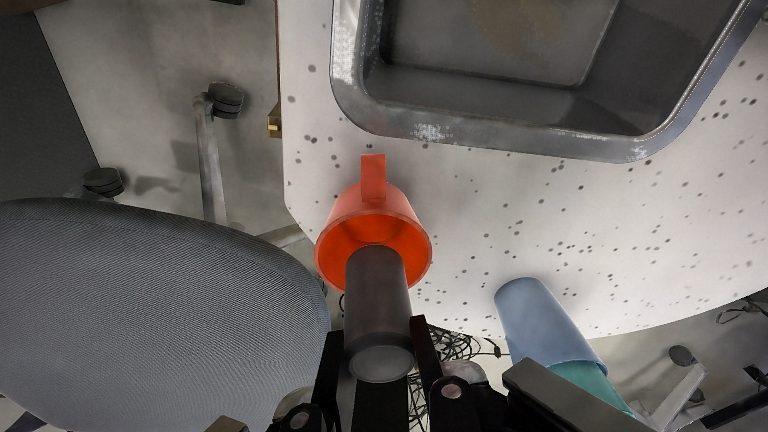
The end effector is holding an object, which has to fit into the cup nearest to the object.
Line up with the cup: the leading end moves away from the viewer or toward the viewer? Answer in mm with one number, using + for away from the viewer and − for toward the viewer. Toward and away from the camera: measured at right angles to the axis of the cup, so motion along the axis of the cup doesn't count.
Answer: 0
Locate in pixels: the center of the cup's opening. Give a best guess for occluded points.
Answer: (373, 259)
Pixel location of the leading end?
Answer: (374, 262)
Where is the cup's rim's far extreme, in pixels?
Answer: (375, 296)
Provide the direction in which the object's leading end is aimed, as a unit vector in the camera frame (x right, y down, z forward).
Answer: [-0.07, -0.56, 0.83]
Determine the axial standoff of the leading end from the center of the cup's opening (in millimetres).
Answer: 2
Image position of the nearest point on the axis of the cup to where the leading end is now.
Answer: (373, 261)
